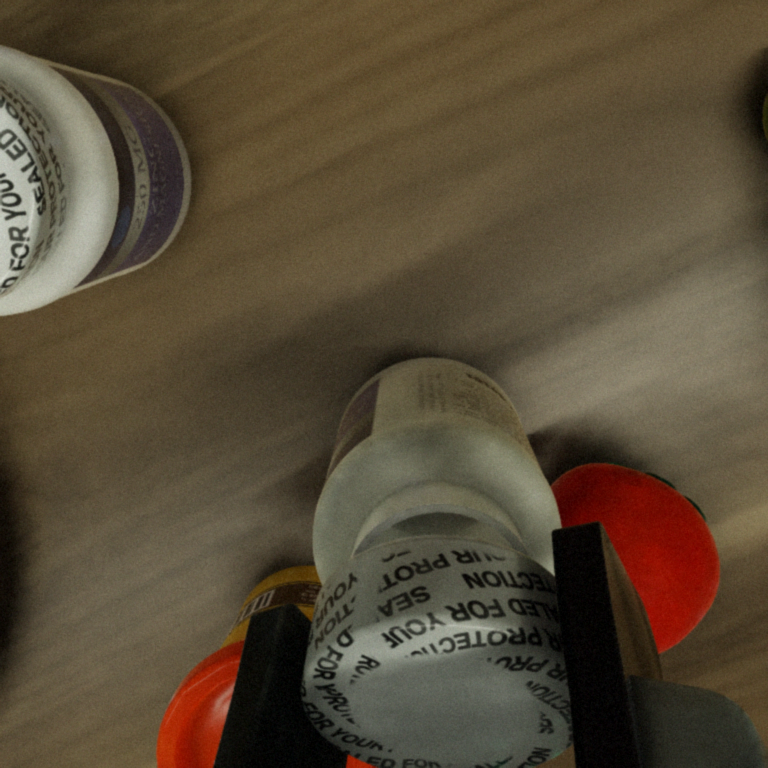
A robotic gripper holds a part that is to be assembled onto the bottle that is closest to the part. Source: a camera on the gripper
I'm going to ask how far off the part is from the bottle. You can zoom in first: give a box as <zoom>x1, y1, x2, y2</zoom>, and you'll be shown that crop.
<zoom>220, 338, 650, 768</zoom>
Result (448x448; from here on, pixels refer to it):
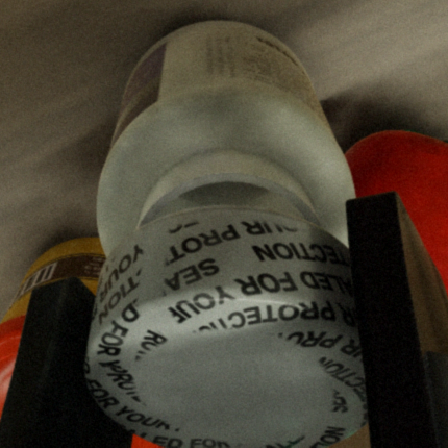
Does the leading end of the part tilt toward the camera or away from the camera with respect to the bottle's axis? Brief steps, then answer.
If it were straight, the part would be seen about 27° from end-on
It's seen about 53° from end-on
Its tail end leans 53 - 27 = 26° away from the camera, so its leading end points toward the camera
=> Toward
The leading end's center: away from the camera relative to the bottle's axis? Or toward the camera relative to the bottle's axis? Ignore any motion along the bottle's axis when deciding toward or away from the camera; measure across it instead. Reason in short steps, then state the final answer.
Leading end at (231, 287), bottle at (229, 268)
Gap along the axis ≈ 10.0 mm
Pushed straight on, it lands at (229, 256)
Its miss has a component of 11.7 px toward the camera
Scale that way ≈ 5.95 px/mm
Offset = 11.7 / 5.95 = 2.0 mm
=> Toward
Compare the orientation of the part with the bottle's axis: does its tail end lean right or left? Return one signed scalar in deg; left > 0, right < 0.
+3
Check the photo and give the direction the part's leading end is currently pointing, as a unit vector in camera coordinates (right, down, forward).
[0.05, -0.63, 0.77]
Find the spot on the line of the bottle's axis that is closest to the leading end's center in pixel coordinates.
(231, 299)
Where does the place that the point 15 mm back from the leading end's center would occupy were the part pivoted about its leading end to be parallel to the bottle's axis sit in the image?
(235, 341)
